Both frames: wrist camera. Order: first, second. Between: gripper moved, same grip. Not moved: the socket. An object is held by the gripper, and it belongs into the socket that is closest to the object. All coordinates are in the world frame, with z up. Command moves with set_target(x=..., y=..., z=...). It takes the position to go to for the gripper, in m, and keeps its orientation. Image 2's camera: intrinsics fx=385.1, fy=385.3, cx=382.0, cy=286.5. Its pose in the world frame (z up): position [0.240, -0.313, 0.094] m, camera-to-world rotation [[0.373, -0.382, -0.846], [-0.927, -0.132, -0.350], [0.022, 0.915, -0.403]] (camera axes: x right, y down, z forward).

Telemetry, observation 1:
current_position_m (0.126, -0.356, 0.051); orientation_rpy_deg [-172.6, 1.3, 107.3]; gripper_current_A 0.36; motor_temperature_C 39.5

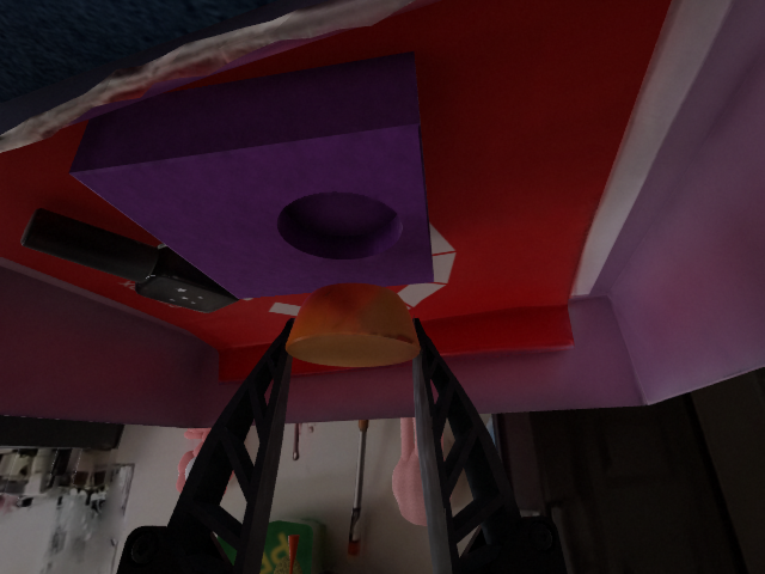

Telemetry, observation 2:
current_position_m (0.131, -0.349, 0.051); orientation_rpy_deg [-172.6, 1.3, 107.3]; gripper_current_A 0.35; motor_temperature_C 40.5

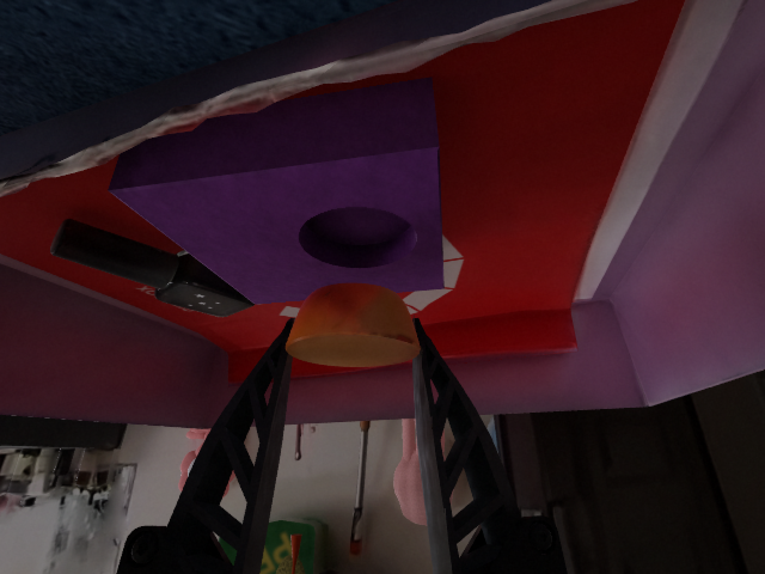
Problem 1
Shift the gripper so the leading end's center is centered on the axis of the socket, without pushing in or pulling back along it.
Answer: set_target(x=0.133, y=-0.349, z=0.051)
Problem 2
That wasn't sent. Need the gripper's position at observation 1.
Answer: (0.126, -0.356, 0.051)
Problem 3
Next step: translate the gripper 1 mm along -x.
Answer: set_target(x=0.130, y=-0.349, z=0.051)
